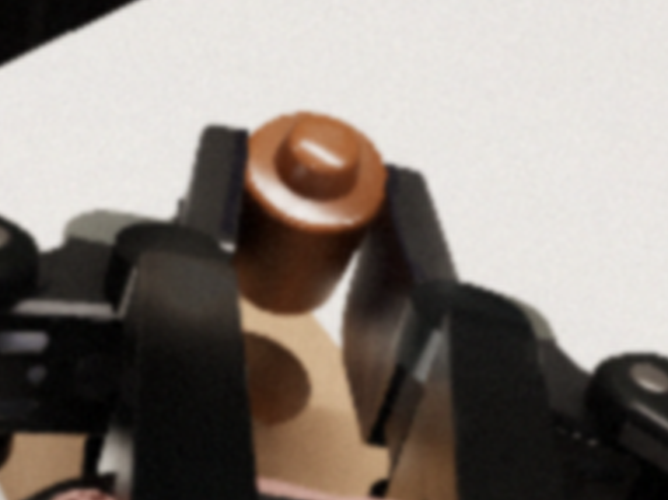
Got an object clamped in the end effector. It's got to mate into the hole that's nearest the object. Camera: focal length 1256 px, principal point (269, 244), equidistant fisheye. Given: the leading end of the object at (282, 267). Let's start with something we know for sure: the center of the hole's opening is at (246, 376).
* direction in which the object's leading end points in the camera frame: [-0.17, 0.55, 0.82]
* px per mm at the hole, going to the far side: 4.4
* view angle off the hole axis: 46°
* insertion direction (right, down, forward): [-0.24, 0.75, 0.61]
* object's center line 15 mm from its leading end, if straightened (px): (309, 186)
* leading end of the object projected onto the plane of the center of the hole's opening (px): (245, 376)
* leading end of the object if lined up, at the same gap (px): (283, 267)

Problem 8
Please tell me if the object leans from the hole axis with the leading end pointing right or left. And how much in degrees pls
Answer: 0°

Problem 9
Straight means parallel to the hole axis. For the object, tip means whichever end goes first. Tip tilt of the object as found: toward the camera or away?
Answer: As found, the tip is tilted 17° away from the camera.

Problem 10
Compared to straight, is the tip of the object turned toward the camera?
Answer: No
